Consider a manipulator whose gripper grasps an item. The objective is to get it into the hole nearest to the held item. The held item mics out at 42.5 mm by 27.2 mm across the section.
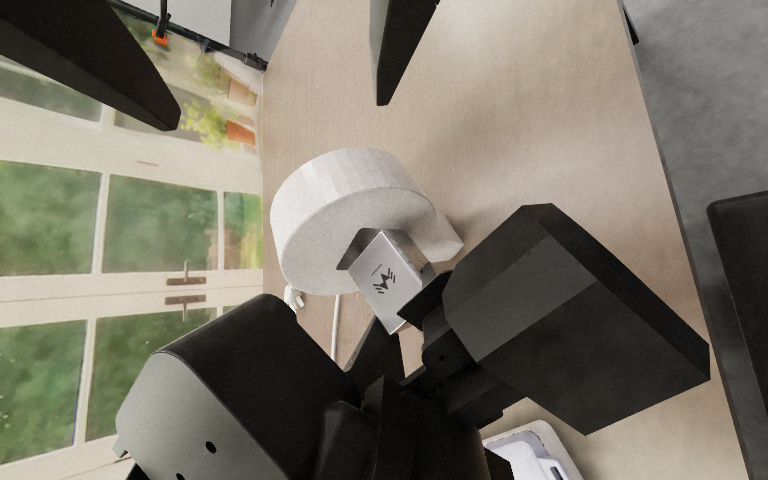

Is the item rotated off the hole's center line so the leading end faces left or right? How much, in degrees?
Left, 10°
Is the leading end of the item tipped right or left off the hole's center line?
Left
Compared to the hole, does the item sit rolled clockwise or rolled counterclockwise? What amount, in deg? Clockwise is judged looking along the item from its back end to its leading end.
Clockwise, 12°
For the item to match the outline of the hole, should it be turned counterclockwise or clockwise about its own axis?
Counterclockwise
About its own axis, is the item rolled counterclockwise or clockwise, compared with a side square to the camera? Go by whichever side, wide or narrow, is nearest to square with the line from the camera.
Counterclockwise
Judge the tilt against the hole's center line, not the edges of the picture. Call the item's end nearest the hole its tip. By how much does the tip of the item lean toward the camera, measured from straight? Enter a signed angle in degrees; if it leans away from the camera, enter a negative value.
10°
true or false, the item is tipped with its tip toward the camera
true
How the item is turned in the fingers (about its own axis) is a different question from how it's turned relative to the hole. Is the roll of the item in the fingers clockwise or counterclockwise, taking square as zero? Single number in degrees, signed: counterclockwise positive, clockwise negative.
1
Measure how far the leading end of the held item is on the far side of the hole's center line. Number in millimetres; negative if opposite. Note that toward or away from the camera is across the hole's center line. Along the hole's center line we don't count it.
-3
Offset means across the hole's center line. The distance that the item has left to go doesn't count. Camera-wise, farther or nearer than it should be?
Nearer
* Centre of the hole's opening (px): (364, 250)
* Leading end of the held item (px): (375, 249)
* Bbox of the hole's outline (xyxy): [334, 227, 396, 270]
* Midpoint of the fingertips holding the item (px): (407, 292)
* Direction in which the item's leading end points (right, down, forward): [-0.55, -0.74, 0.39]
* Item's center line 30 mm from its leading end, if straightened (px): (392, 286)
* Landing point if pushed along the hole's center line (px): (373, 244)
